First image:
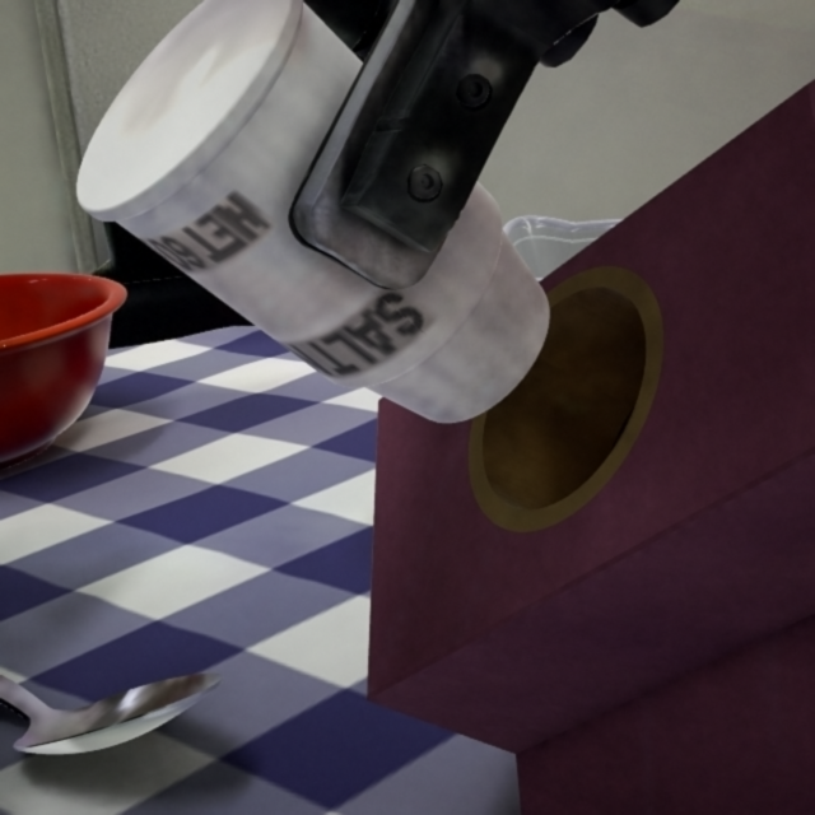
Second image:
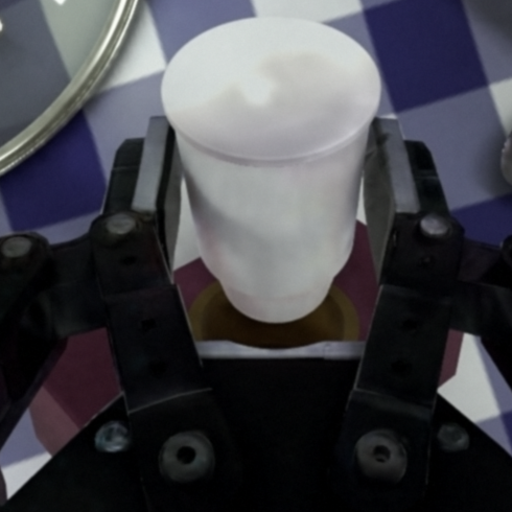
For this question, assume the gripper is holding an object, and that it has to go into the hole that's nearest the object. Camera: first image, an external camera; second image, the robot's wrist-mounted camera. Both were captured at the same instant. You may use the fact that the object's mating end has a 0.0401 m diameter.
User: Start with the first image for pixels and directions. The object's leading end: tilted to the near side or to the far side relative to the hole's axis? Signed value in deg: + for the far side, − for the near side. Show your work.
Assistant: If it were straight, the object would be seen about 59° from end-on
It's seen about 59° from end-on
Its rear end leans 59 - 59 = 0°
Answer: 0
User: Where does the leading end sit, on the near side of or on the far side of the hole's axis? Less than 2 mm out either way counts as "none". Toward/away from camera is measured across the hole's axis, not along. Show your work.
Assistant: The first image: leading end at (489, 357), hole at (560, 396)
The second image: leading end at (276, 282), hole at (272, 322)
Let g be the gap along the axis, d the offset away from the first image's camera, and s the offset downward in the first image
s ≈ -0.5 mm
In the first image it looks 13.6 mm out along the axis: 0.83 g + 0.56 d = 13.6
In the second image it looks 1.0 mm across the axis (right is positive): 1.0 d + 0.06 s = 1.0
Solving: g = 15.7 mm, d = 1.0 mm
Answer: none
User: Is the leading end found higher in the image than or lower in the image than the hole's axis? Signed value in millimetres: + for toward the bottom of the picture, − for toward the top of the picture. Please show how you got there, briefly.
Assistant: Leading end at (489, 357), hole at (560, 396)
Gap along the axis ≈ 15.7 mm
Pushed straight in, it lands at (558, 393)
Its miss has a component of 2.7 px toward the top of the picture
Scale that way ≈ 5.83 px/mm
Offset = 2.7 / 5.83 = 0.5 mm
Answer: -0.5
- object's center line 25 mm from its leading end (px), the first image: (388, 269)
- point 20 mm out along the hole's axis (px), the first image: (471, 351)
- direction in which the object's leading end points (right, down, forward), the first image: [0.67, 0.55, 0.51]
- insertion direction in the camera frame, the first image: [0.78, 0.37, 0.49]
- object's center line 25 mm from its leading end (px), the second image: (275, 222)
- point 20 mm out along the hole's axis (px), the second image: (273, 269)
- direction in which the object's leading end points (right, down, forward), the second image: [0.01, 0.66, 0.75]
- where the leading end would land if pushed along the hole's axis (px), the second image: (276, 324)
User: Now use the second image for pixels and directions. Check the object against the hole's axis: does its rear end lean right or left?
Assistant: left
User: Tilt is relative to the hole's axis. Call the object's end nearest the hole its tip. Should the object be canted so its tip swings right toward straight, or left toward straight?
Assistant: Left
